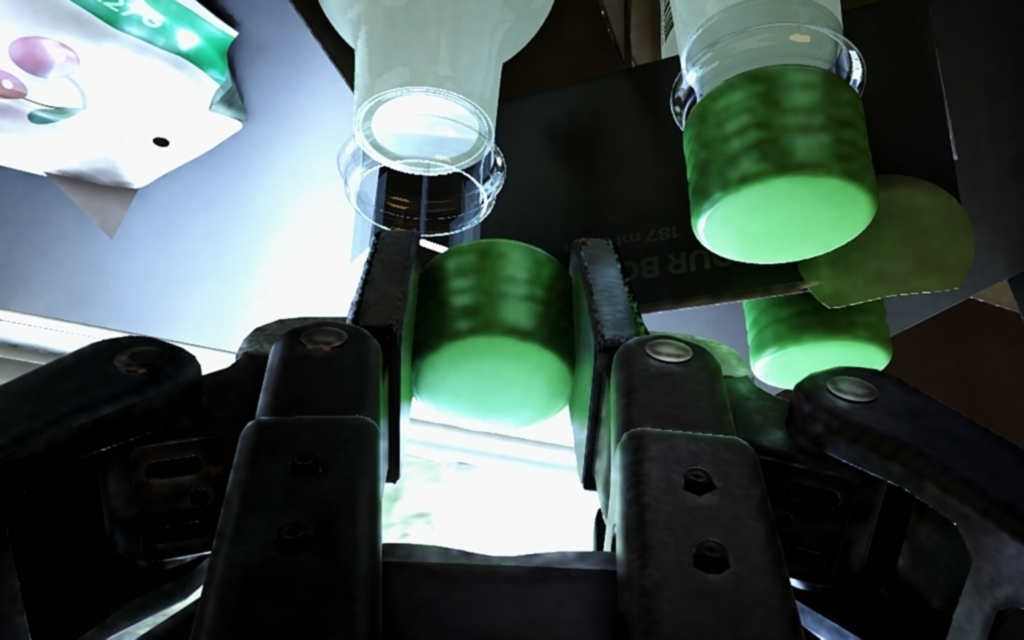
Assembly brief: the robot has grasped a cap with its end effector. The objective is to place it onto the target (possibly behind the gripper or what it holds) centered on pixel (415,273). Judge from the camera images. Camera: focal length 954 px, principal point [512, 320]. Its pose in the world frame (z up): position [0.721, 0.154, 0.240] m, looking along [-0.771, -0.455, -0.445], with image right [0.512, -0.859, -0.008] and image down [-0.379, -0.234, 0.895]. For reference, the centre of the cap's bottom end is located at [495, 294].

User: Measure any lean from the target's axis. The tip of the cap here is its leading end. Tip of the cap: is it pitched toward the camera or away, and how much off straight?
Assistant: Away, 15°
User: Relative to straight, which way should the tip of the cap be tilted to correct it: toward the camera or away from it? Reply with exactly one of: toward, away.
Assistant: toward
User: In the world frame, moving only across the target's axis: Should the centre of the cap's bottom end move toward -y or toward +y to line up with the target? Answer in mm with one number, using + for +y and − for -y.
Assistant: 10.1
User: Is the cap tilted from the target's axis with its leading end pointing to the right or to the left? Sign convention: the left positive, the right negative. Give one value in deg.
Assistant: -1
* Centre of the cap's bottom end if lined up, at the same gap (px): [413, 299]
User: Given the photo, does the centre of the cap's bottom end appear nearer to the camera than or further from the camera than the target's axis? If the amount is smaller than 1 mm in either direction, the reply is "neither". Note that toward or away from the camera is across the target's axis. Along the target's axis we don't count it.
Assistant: Nearer
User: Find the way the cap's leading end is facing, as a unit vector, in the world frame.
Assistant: [-0.22, -0.13, -0.97]
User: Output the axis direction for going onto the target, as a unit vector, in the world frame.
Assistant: [0.00, 0.00, -1.00]
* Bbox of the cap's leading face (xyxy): [412, 235, 577, 347]
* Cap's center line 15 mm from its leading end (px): [493, 371]
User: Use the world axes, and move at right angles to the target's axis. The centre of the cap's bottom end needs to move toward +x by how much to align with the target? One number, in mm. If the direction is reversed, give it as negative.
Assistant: -8.2
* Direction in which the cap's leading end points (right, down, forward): [0.01, -0.75, 0.66]
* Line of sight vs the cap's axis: 47°
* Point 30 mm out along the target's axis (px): [404, 454]
